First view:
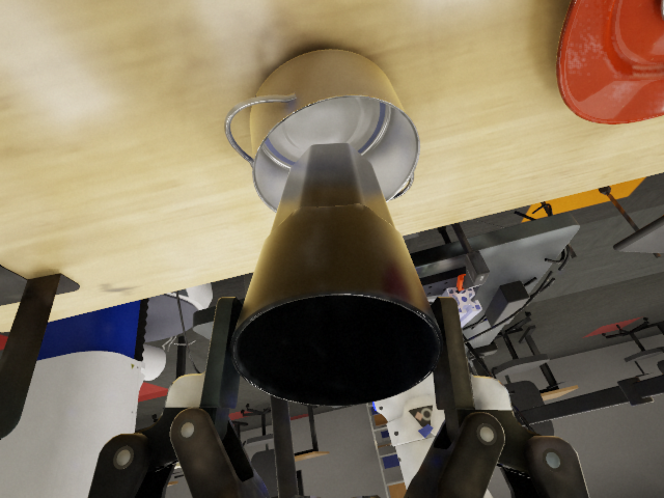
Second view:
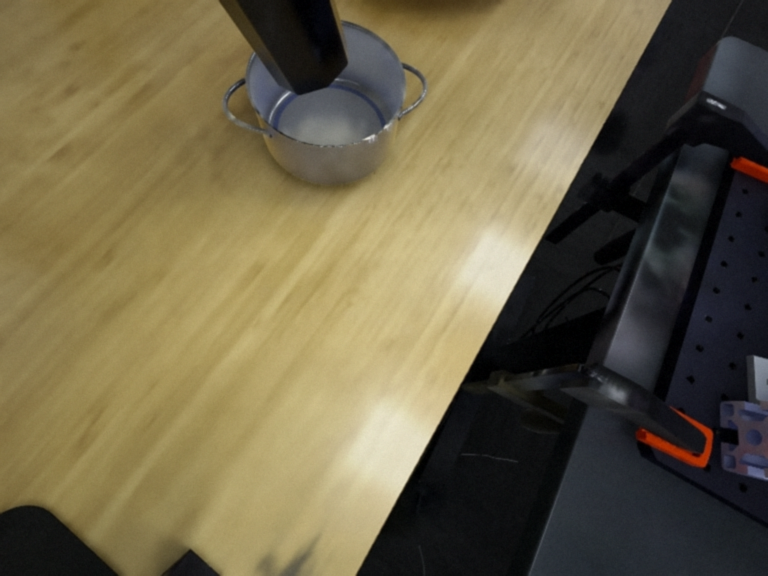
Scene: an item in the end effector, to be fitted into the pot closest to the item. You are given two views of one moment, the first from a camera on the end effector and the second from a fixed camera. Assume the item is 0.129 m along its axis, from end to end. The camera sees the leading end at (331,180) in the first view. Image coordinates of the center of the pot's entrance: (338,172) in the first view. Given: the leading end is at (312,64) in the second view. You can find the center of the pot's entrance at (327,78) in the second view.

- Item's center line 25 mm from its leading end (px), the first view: (332,202)
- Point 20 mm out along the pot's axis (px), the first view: (344,194)
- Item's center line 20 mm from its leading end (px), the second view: (299,37)
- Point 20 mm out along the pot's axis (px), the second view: (326,55)
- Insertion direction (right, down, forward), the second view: [-0.09, 0.28, 0.96]
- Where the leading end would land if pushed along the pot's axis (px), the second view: (314,79)
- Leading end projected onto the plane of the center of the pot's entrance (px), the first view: (328,167)
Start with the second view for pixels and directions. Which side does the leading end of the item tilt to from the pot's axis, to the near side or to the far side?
Near side
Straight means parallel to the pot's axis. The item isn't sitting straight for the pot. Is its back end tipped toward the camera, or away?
Away
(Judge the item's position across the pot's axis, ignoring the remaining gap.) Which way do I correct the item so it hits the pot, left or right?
right
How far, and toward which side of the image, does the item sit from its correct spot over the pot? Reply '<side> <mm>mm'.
left 9.8mm
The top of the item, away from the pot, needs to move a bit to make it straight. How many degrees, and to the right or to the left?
19° to the right
